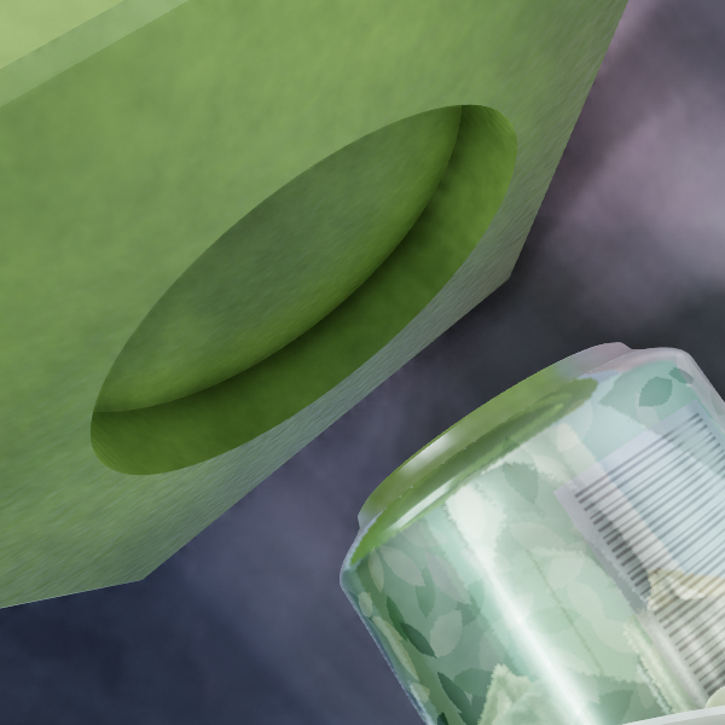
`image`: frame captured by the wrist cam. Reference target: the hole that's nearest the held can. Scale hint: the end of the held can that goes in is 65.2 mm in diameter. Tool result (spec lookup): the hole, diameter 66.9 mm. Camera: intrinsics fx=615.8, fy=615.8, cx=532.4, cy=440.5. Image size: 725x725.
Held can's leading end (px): [494, 433]
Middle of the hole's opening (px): [337, 310]
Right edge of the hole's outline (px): [517, 154]
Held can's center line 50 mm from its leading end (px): [668, 696]
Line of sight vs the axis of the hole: 72 deg
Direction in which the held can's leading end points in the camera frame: [-0.55, -0.83, 0.11]
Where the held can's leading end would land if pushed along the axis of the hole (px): [384, 312]
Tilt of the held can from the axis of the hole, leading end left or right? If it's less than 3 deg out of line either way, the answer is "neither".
Right
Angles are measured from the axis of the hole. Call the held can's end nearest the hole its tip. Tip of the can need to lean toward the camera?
Yes
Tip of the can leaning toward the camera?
No
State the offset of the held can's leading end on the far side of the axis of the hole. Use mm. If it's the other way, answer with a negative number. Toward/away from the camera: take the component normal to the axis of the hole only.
15.9
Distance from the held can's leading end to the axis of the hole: 16.7 mm
